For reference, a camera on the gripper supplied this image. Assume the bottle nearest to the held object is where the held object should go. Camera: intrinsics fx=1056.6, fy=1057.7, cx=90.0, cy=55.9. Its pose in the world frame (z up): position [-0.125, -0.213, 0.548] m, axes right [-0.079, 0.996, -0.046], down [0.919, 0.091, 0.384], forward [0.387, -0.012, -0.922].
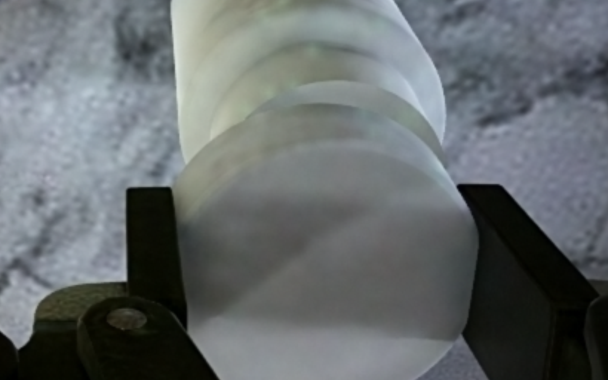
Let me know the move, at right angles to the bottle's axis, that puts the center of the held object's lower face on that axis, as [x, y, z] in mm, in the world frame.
[2.8, 7.8, 0.0]
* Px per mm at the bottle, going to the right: 5.7
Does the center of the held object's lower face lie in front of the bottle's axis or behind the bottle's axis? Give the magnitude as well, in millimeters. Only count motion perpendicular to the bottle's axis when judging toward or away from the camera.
In front, 5.6 mm
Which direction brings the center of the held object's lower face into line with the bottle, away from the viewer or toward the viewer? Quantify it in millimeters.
Away, 5.6 mm
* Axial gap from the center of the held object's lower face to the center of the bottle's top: 23.2 mm
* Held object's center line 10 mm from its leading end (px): (320, 273)
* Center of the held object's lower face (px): (306, 238)
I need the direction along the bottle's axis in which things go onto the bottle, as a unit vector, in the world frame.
[0.00, 0.00, -1.00]
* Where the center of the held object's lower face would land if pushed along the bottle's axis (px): (288, 167)
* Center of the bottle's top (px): (329, 185)
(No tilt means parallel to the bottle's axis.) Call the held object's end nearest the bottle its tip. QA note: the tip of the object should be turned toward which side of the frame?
Right
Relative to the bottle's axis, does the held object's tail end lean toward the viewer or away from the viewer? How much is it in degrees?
Toward, 0.7°
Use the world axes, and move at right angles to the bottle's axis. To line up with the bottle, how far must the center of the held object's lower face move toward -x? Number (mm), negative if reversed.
-2.8
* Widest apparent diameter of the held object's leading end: 303 px
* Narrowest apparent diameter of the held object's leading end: 257 px
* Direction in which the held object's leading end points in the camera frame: [0.00, -0.36, 0.93]
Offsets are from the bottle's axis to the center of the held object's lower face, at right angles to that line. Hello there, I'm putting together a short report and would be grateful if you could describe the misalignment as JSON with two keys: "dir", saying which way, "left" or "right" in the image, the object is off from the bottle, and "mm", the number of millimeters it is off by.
{"dir": "left", "mm": 6.1}
